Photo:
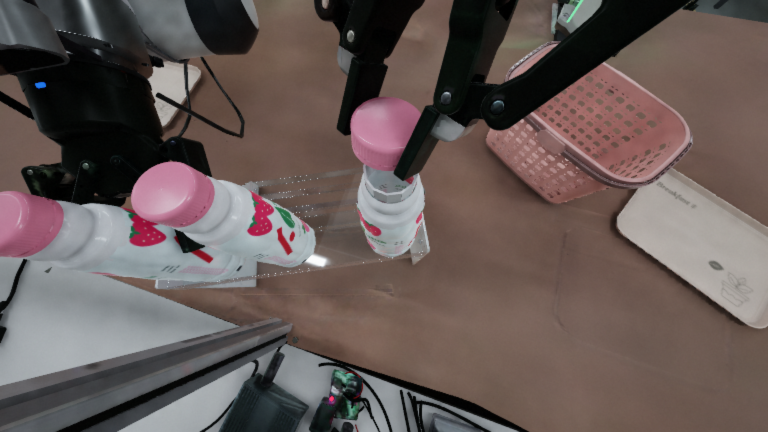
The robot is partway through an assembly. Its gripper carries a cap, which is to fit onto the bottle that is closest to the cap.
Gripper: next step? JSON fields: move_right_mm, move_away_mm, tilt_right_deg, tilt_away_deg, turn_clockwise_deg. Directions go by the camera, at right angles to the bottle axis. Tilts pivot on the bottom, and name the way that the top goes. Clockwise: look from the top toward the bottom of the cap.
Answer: {"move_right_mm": 2.4, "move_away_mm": -11.5, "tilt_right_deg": -5, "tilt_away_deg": -9, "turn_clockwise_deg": 0}
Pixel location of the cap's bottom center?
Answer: (386, 142)
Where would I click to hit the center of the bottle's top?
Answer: (390, 169)
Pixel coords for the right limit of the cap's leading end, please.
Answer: (420, 144)
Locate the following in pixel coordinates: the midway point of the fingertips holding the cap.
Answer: (377, 152)
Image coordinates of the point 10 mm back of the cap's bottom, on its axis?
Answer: (387, 129)
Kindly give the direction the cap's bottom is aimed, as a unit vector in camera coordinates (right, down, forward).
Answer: [-0.06, 0.42, 0.90]
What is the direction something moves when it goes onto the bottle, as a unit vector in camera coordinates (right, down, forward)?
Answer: [0.03, 0.29, 0.96]
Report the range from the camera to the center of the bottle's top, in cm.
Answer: 14.4 cm
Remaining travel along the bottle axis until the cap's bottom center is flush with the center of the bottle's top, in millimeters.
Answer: 10.9 mm
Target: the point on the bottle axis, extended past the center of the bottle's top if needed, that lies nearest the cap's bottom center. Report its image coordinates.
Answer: (390, 160)
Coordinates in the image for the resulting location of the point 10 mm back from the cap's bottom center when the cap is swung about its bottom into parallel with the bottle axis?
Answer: (386, 131)
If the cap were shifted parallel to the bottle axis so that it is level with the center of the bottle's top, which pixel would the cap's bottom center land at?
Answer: (386, 153)
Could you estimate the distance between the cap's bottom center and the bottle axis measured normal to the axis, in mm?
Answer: 11.7
